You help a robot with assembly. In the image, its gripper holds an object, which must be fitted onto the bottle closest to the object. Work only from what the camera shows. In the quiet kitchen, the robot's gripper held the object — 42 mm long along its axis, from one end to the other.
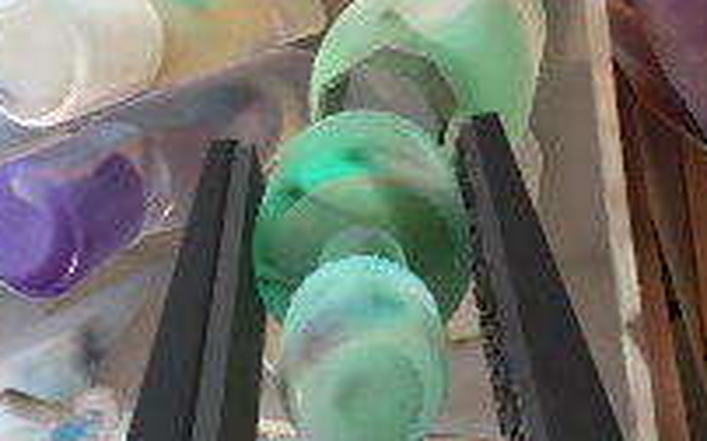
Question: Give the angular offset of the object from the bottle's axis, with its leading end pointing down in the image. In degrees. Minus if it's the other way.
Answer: -6
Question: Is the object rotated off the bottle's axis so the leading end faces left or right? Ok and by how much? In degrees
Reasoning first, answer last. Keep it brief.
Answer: Leading end at (363, 202)
30 mm back along its center line: (362, 321)
If it were straight, that would be at (293, 293)
The difference has a component of 66.5 px right
At about 7.38 px/mm, that's 66.5 / 7.38 = 9.0 mm
Its back end leans asin(9.0 / 30) = 17° that way, so its leading end points left
=> left, 17°
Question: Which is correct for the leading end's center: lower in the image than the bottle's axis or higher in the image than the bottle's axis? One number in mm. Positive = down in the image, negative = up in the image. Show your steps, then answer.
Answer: Leading end at (363, 202), bottle at (377, 129)
Gap along the axis ≈ 13.7 mm
Pushed straight on, it lands at (384, 174)
Its miss has a component of 43.5 px down in the image
Scale that way ≈ 5.12 px/mm
Offset = 43.5 / 5.12 = 8.5 mm
=> 8.5
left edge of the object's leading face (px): (266, 205)
